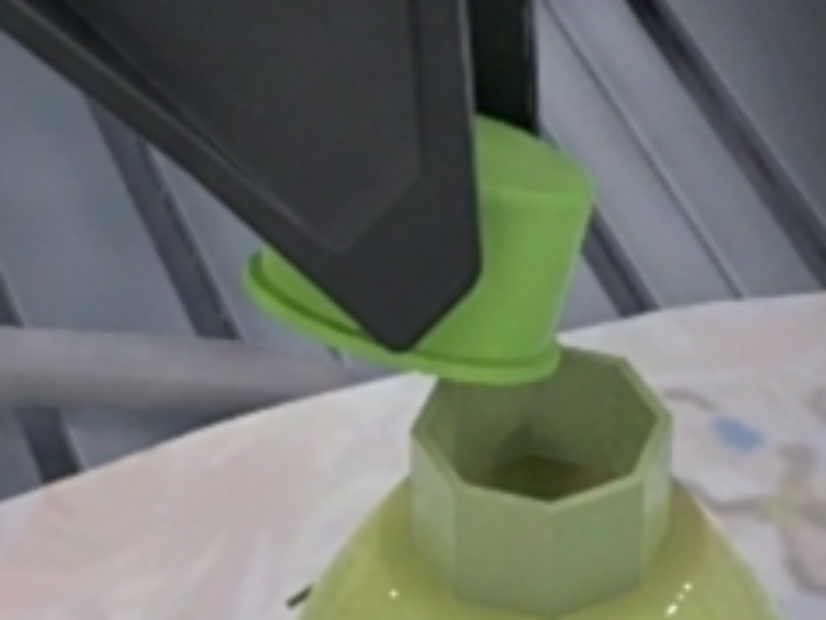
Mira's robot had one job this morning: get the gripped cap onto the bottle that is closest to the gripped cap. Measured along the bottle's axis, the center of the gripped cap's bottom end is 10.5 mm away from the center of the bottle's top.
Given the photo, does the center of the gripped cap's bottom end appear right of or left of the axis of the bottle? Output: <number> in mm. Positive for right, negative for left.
-14.3
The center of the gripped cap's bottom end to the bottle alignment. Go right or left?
right
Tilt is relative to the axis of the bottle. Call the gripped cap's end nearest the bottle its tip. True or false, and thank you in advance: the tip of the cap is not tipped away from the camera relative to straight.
True
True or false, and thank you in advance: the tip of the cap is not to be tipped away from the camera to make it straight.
False
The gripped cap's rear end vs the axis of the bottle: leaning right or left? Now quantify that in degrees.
16 deg right
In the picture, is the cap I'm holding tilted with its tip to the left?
Yes
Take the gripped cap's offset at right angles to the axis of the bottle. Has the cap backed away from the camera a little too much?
Yes
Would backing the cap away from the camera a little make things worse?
Yes
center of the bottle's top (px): (541, 424)
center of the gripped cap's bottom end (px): (399, 319)
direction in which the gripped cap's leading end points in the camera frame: [-0.24, 0.90, 0.37]
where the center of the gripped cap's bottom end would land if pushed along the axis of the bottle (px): (401, 396)
